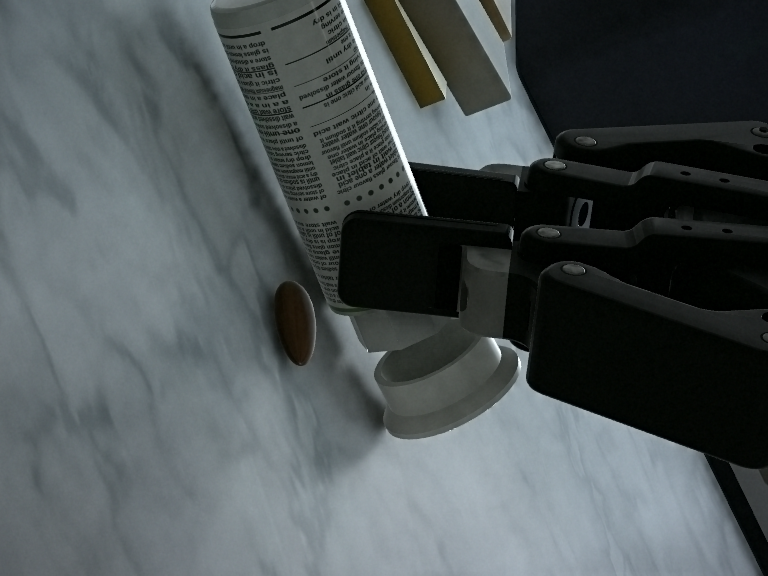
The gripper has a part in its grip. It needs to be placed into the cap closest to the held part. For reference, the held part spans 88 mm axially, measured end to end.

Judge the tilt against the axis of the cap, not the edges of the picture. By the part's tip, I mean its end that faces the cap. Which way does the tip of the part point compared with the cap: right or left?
Left
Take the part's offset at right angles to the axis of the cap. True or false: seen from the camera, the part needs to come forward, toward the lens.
True
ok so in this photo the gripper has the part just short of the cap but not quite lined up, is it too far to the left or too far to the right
too far to the left
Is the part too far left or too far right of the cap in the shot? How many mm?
Left, 2 mm
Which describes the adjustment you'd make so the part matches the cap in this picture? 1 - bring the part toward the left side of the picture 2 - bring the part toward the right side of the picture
2
